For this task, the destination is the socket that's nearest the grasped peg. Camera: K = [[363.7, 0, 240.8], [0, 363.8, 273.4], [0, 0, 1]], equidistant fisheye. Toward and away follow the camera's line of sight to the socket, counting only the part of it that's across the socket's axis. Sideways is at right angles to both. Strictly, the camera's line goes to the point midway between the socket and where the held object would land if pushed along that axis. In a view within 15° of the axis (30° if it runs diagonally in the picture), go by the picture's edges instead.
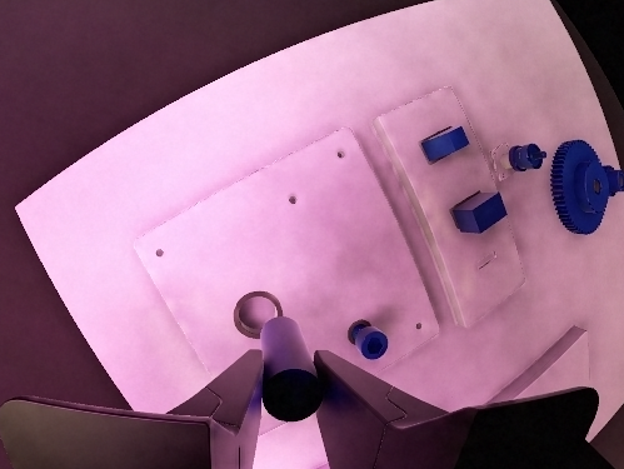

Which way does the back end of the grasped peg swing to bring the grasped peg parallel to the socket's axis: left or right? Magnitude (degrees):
right, 4°
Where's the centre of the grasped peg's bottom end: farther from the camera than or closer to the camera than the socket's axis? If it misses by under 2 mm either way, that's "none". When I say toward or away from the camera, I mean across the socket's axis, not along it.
farther
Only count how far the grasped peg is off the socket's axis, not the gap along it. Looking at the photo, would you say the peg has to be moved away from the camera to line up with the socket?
No
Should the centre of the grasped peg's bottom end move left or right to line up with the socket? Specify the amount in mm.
left, 5.7 mm
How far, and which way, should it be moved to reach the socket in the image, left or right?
5.7 mm left
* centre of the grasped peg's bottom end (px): (281, 335)
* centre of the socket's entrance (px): (258, 315)
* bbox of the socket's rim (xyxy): [238, 296, 277, 334]
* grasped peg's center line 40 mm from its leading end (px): (290, 381)
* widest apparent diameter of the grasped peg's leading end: 41 px
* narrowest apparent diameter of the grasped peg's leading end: 39 px
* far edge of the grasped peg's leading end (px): (287, 353)
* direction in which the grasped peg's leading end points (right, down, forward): [0.04, -0.16, 0.99]
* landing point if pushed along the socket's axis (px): (274, 321)
